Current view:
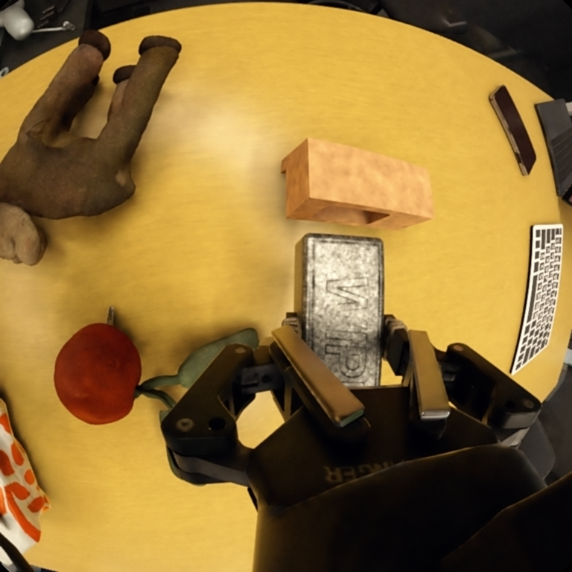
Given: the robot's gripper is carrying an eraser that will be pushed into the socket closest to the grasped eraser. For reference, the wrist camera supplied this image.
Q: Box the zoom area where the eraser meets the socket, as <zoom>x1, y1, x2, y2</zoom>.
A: <zoom>130, 140, 410, 420</zoom>
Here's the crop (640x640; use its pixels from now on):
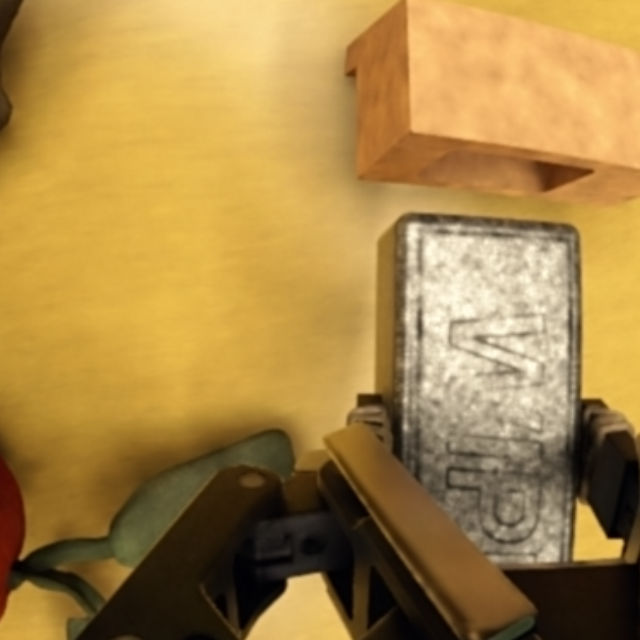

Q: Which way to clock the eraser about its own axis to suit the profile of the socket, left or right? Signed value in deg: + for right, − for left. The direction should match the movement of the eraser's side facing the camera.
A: +8

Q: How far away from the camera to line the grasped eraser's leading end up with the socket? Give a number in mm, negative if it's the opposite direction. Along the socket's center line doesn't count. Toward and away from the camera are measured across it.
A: +30.4

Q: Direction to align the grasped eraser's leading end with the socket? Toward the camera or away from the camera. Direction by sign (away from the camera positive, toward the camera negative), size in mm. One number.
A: +30.4

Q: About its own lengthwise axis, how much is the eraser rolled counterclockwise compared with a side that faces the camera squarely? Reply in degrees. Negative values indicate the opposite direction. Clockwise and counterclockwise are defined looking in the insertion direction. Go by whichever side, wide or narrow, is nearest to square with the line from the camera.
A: -19
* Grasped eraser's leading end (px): (475, 225)
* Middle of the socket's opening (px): (504, 173)
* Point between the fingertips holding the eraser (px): (474, 425)
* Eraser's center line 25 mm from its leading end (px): (476, 317)
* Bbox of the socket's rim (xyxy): [410, 148, 600, 193]
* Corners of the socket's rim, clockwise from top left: (410, 178), (453, 148), (600, 170), (543, 193)
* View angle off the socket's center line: 74 degrees
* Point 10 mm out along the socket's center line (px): (505, 203)
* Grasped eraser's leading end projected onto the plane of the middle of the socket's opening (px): (472, 144)
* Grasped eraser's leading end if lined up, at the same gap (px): (507, 244)
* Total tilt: 1 degree
